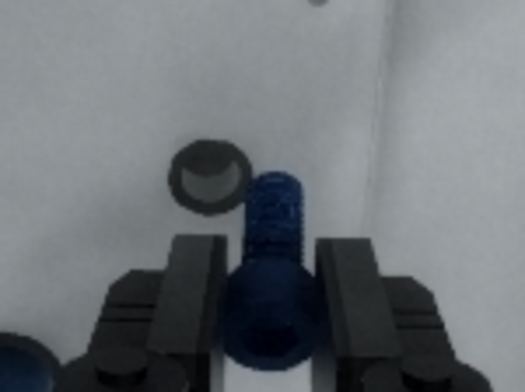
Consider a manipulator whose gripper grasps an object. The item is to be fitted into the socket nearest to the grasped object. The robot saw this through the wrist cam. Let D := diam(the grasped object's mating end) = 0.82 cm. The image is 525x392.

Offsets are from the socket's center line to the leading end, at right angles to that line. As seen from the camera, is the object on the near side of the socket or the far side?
near

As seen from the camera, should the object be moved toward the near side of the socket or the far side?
far

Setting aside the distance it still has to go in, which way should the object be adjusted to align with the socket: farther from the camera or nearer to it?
Farther

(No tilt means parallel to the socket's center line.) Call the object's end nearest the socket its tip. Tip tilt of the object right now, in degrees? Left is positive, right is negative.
-10°

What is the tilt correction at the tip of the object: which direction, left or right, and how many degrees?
Left, 10°

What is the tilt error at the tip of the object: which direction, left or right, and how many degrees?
Right, 10°

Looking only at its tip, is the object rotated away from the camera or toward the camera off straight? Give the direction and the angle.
Toward the camera, 13°

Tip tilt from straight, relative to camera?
13° toward the camera.

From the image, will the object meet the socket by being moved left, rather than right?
Yes

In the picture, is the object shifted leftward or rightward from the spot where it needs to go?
It's shifted rightward.

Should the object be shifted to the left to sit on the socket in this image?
Yes
